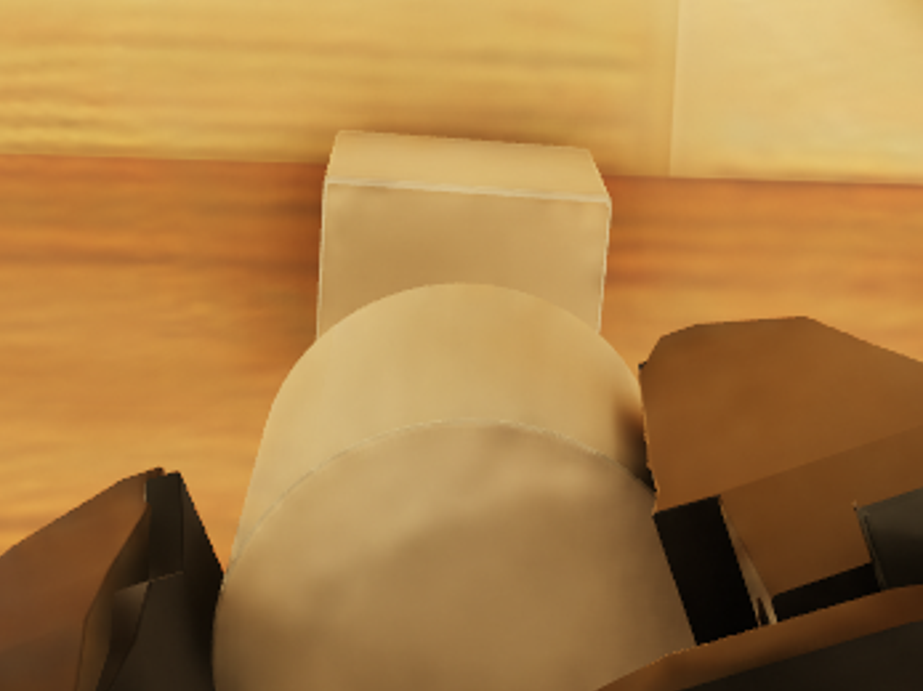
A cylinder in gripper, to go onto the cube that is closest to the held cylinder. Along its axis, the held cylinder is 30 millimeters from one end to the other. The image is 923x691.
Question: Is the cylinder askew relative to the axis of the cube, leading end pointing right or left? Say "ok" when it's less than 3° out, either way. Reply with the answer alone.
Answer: ok
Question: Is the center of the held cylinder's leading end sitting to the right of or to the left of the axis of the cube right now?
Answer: left
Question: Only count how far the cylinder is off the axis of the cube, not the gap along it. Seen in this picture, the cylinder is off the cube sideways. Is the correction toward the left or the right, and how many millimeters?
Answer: Toward the right, 1 mm
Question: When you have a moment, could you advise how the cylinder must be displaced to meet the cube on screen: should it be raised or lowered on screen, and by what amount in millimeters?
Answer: Lowered, 6 mm
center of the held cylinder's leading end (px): (462, 474)
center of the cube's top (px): (460, 324)
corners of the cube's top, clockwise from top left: (322, 176), (614, 198), (589, 463), (309, 448)
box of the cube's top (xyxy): [309, 176, 614, 463]
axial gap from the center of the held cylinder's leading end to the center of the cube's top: 61 mm
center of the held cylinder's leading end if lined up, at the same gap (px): (474, 547)
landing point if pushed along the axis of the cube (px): (451, 271)
